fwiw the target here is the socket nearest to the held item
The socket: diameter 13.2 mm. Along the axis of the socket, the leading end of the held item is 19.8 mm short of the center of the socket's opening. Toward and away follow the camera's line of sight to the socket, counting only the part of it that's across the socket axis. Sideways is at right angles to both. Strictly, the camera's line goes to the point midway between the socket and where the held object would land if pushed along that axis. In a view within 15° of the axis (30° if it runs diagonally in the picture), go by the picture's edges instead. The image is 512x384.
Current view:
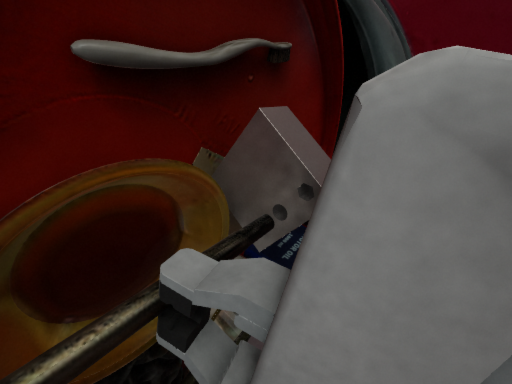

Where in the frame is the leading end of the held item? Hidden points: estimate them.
(268, 221)
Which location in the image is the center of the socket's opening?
(279, 212)
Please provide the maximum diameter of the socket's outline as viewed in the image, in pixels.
18 px
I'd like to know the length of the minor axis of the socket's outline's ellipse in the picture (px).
13 px
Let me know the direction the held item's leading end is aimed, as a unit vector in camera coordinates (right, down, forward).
[0.63, -0.32, 0.71]
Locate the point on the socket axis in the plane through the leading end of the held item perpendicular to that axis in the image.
(264, 222)
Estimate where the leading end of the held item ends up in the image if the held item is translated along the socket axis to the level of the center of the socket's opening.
(283, 211)
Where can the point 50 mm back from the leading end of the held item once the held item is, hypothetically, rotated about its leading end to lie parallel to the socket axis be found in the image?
(212, 258)
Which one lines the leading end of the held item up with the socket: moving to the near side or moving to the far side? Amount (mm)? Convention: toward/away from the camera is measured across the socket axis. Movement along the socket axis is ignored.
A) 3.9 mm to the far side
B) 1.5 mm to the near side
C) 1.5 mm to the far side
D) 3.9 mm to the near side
A
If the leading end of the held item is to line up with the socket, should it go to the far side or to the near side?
far side
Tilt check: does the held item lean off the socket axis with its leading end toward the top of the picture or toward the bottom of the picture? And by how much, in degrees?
up, 1 deg
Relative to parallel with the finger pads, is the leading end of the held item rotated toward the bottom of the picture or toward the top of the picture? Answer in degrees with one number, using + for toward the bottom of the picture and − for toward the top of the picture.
-7
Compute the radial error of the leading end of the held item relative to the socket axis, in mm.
4.0 mm
